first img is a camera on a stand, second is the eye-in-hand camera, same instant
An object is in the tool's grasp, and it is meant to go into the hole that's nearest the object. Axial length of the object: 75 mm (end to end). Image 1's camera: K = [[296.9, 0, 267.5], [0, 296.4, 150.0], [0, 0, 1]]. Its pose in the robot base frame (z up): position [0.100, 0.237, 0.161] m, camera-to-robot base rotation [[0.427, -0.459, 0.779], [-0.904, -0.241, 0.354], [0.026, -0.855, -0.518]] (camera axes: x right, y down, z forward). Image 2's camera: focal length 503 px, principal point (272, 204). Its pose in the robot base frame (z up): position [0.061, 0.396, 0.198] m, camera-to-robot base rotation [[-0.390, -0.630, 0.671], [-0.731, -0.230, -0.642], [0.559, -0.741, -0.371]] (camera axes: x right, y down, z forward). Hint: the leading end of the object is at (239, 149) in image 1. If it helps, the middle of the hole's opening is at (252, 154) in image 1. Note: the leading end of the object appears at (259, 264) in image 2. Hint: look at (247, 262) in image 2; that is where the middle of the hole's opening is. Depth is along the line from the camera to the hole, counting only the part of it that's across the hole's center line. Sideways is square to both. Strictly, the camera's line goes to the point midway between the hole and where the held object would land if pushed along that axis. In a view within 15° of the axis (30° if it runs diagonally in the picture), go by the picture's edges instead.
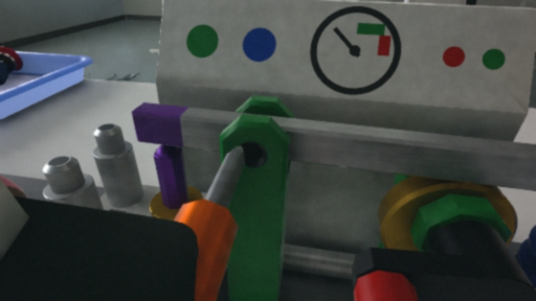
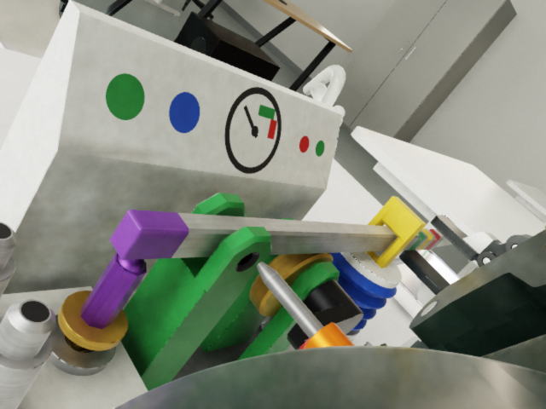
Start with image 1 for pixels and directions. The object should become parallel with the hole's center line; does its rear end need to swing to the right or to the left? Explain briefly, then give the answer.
Leading end at (239, 149)
30 mm back along its center line: (211, 213)
If it were straight, that would be at (207, 214)
The difference has a component of 3.7 px to the right
At about 4.31 px/mm, that's 3.7 / 4.31 = 0.9 mm
Its rear end leans asin(0.9 / 30) = 2° that way, so its leading end points to the left
=> left
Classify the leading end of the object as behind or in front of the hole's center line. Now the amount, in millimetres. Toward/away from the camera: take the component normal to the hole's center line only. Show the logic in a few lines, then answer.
Image 1: leading end at (239, 149), hole at (252, 154)
Image 2: leading end at (259, 264), hole at (247, 262)
Let g be the gap along the axis, d the offset away from image 1's camera, and s the offset to the right in image 1
s ≈ -4.6 mm
In image 1 it looks 0.1 mm out along the axis: 0.56 g + 0.83 d + 0.03 s = 0.1
In image 2 it looks 3.3 mm out along the axis: 0.91 g + 0.08 d + 0.42 s = 3.3
Solving: g = 6.1 mm, d = -3.8 mm
=> in front, 3.8 mm
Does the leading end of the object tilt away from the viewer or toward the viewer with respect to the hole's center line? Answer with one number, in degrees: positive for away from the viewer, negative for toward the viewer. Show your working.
If it were straight, the object would be seen about 34° from end-on
It's seen about 32° from end-on
Its rear end leans 34 - 32 = 2° toward the viewer, so its leading end points away from the viewer
=> 2
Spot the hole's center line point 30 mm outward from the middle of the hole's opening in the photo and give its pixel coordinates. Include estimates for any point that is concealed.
(227, 215)
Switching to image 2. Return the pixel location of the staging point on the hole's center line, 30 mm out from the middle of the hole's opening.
(295, 325)
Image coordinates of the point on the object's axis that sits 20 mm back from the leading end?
(294, 306)
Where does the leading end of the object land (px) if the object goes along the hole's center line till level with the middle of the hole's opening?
(250, 252)
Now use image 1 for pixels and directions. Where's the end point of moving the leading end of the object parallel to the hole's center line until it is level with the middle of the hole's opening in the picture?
(244, 140)
